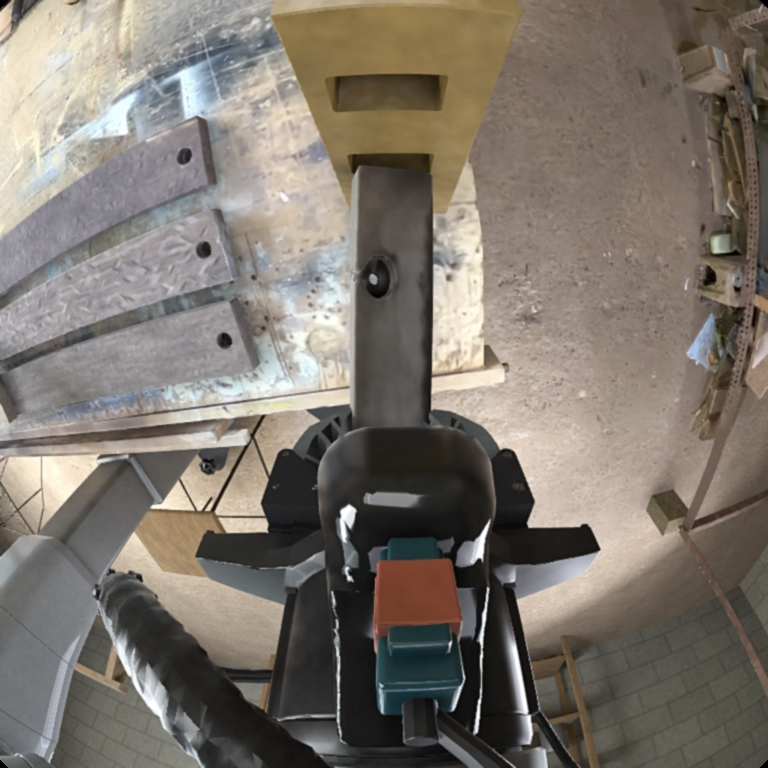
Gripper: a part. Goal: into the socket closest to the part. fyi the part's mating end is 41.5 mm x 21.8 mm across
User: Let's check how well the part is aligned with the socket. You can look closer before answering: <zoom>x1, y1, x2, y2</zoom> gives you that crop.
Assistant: <zoom>220, 80, 540, 400</zoom>
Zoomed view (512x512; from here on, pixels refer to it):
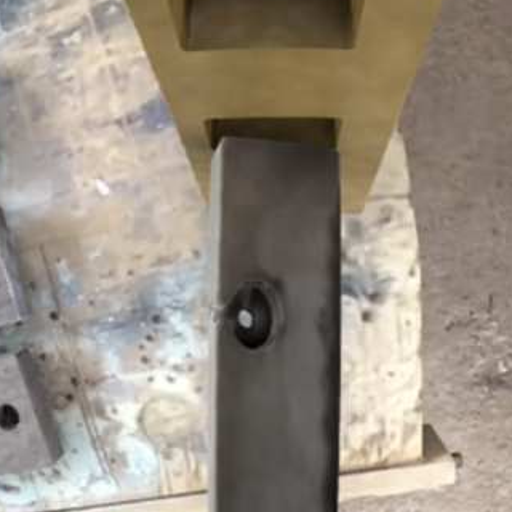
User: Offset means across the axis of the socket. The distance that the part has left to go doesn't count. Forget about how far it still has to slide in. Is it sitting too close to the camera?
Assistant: No
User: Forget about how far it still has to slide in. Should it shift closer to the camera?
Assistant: Yes
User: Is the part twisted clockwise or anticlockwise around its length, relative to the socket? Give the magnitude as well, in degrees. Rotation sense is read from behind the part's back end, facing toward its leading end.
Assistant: 15° clockwise
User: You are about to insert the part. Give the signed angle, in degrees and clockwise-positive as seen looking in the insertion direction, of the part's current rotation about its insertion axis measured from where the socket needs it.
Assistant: +15°
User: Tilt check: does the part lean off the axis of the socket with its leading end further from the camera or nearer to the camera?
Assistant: Nearer
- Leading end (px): (272, 149)
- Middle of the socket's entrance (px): (273, 133)
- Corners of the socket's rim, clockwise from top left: (202, 119), (342, 118), (336, 149), (211, 150)
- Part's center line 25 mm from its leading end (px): (273, 215)
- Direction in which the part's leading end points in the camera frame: [0.00, -0.98, -0.18]
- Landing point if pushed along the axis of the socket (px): (272, 146)
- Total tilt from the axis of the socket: 4°
